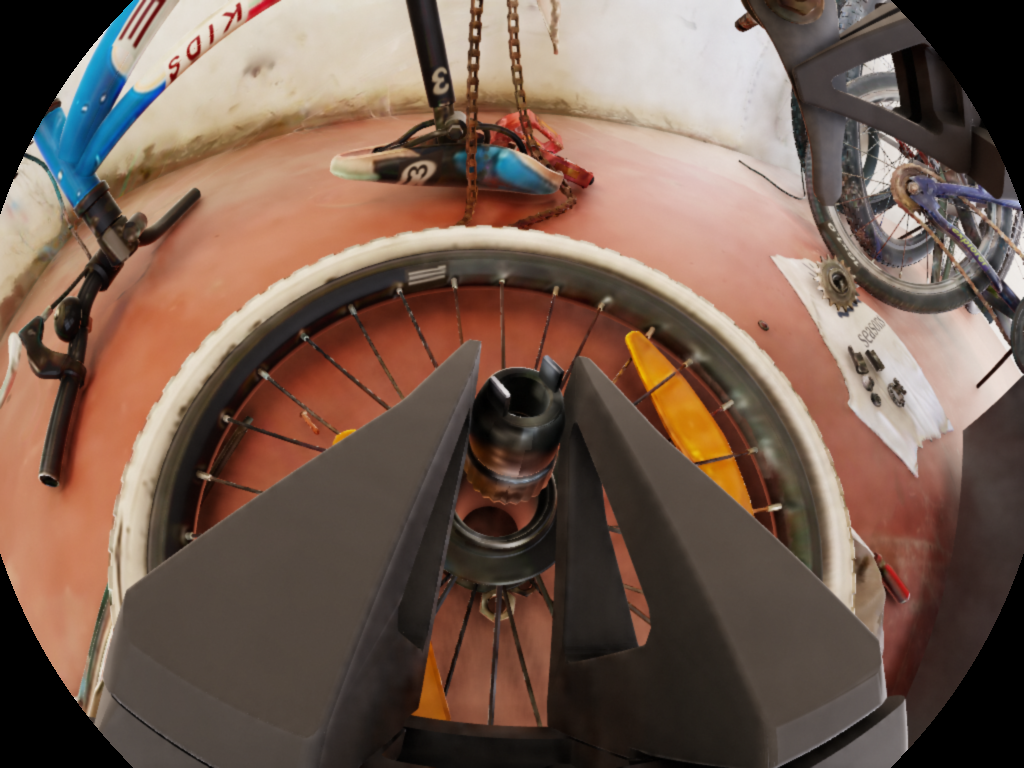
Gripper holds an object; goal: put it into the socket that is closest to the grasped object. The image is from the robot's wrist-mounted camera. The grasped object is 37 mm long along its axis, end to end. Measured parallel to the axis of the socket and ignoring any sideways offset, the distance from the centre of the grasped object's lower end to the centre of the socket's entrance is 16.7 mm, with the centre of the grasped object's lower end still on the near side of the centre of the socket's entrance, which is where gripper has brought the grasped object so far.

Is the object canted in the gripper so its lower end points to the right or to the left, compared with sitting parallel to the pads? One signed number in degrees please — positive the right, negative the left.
1

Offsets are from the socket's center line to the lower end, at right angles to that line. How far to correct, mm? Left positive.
1.7 mm

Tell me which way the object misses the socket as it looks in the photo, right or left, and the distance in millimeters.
Right, 1.7 millimeters

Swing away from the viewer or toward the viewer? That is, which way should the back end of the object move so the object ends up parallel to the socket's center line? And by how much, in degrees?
8 degrees toward

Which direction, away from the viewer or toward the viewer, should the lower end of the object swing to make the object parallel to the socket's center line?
away
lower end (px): (506, 469)
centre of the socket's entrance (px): (496, 488)
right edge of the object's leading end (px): (547, 477)
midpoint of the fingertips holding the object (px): (524, 369)
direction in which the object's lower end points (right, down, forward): [-0.13, 0.69, 0.72]
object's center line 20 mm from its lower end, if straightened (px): (513, 435)
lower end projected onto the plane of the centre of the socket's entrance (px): (502, 489)
